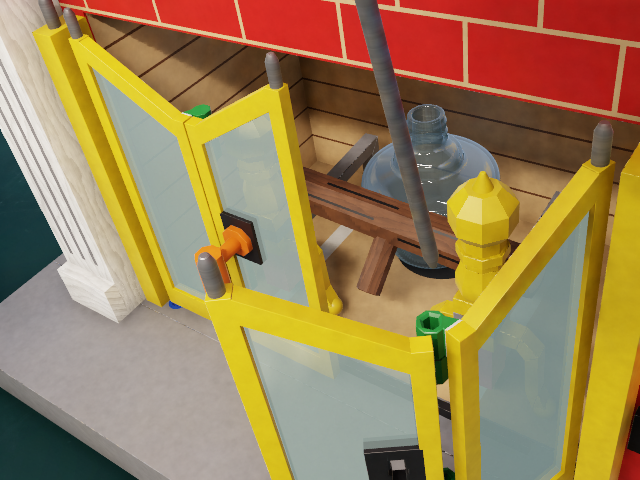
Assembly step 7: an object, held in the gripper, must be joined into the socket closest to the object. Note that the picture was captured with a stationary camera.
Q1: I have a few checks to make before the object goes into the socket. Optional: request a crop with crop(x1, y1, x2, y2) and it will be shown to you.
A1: crop(310, 140, 540, 370)
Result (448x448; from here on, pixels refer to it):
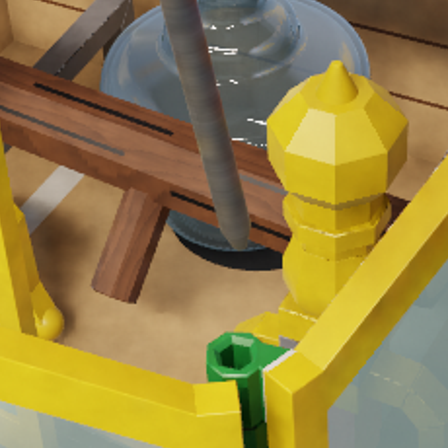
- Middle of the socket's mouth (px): (236, 353)
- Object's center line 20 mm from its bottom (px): (212, 136)
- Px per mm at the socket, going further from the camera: 5.2
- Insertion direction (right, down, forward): [0.14, 0.75, 0.65]
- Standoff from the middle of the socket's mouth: 25 mm
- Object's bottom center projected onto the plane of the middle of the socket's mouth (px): (248, 376)
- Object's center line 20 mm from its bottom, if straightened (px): (233, 127)
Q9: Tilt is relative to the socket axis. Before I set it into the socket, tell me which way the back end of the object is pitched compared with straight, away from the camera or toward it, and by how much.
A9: Toward the camera by 3.1°
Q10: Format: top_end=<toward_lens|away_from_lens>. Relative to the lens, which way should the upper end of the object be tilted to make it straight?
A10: top_end=away_from_lens
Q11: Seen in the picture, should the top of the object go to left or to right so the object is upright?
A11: right
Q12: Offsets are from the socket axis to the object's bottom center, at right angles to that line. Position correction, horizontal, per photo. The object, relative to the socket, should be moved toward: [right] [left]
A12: Left
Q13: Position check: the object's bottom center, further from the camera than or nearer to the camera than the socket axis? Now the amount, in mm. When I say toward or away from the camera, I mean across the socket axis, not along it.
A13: Nearer, 5 mm
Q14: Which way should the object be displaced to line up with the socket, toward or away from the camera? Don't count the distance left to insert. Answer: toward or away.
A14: away
